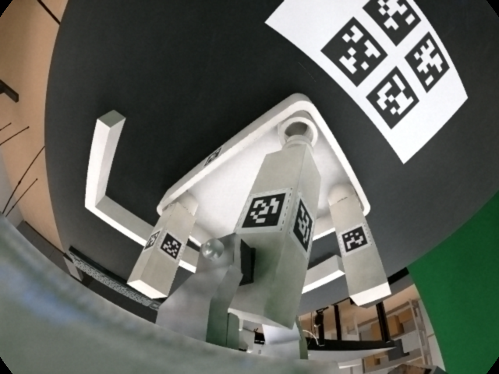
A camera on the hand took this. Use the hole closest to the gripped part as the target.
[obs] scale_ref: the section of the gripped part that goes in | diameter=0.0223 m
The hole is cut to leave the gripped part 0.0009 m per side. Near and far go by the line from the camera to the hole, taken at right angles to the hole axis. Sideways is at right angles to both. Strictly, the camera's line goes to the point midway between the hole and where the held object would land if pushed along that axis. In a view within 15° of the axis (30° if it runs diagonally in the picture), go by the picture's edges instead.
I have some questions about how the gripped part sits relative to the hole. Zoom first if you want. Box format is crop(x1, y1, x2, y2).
crop(240, 100, 370, 230)
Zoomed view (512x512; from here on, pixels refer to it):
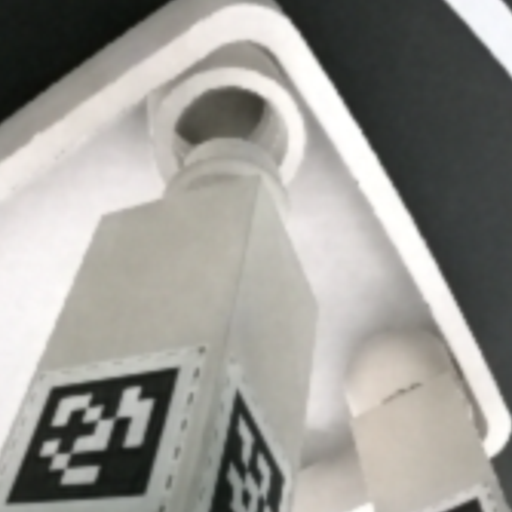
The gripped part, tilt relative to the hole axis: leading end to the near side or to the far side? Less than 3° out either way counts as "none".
near side
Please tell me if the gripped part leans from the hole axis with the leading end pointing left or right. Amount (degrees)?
16° right
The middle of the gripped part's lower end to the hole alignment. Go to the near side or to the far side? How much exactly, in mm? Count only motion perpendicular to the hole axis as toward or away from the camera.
3.1 mm to the near side
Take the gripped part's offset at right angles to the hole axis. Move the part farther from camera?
No
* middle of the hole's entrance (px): [230, 141]
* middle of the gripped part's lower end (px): [232, 178]
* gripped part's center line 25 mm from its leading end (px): [213, 258]
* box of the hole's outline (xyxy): [172, 87, 287, 193]
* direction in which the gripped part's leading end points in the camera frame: [0.31, -0.71, 0.63]
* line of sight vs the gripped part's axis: 35°
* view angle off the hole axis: 23°
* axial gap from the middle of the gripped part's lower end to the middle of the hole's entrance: 10.7 mm
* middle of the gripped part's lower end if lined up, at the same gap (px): [236, 162]
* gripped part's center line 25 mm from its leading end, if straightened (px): [248, 239]
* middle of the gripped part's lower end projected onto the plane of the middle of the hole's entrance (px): [226, 156]
